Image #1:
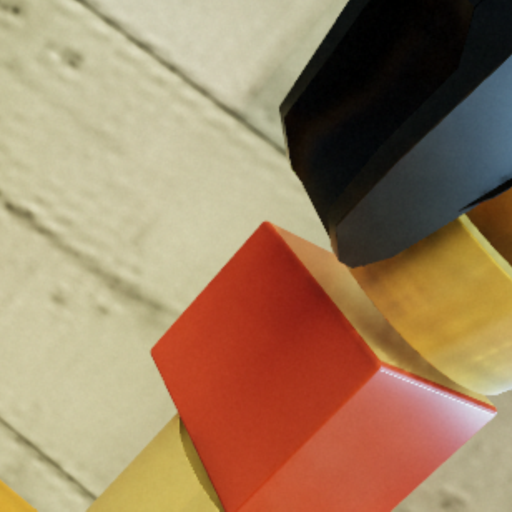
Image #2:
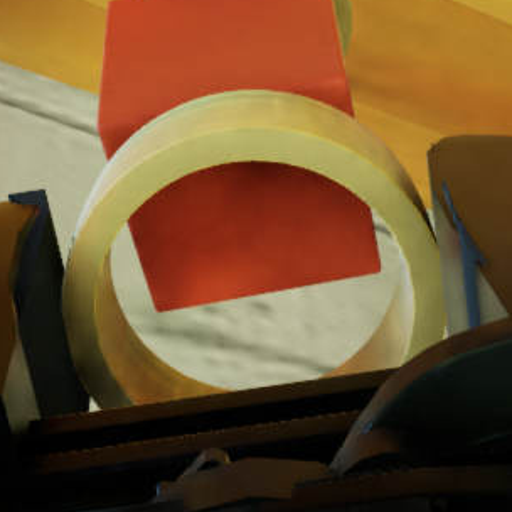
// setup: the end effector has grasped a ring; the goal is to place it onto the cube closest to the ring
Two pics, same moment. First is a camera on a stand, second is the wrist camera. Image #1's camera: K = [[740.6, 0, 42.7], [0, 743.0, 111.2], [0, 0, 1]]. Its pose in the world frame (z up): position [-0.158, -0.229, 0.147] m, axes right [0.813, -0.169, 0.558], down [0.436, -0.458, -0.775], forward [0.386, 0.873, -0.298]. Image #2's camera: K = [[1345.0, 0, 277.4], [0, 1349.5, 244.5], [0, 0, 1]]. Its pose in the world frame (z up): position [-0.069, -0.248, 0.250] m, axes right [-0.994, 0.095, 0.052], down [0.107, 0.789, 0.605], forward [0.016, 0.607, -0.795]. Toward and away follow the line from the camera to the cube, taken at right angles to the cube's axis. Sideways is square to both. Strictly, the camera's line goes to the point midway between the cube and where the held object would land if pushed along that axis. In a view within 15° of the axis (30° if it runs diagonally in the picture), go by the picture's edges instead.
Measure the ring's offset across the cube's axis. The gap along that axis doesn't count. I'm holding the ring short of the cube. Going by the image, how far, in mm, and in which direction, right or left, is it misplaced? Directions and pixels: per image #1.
2.1 mm, left

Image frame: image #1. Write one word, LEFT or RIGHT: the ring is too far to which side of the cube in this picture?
LEFT

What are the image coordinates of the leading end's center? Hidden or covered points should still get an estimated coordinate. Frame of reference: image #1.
(405, 258)

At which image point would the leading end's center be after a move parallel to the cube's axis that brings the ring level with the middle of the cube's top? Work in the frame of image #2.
(252, 219)

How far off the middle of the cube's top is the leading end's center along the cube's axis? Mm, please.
8.3 mm

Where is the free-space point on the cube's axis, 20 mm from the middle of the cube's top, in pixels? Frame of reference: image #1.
(476, 210)

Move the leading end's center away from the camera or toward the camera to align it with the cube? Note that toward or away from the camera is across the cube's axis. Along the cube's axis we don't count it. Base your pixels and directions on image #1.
Toward

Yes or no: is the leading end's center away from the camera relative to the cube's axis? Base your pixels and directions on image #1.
Yes

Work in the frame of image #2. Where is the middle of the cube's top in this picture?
(245, 204)

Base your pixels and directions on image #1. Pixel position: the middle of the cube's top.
(377, 309)

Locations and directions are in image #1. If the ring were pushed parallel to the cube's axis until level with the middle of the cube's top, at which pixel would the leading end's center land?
(366, 298)

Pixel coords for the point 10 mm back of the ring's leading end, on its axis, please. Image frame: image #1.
(465, 222)

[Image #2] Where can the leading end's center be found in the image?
(254, 261)

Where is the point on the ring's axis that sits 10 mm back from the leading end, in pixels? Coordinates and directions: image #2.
(254, 295)

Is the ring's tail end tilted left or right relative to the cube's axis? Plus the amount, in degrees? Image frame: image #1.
13 deg right

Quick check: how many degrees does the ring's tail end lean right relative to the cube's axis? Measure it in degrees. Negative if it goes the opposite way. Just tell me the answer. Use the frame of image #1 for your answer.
13

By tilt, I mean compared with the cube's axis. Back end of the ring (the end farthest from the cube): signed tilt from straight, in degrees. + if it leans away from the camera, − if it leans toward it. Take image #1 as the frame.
-10°

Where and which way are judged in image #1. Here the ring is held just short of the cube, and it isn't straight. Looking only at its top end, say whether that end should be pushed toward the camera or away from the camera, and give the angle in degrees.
Away from the camera, 10°

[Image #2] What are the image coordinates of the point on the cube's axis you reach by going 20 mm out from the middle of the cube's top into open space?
(252, 312)

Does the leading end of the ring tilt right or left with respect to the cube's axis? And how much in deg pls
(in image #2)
1 deg right
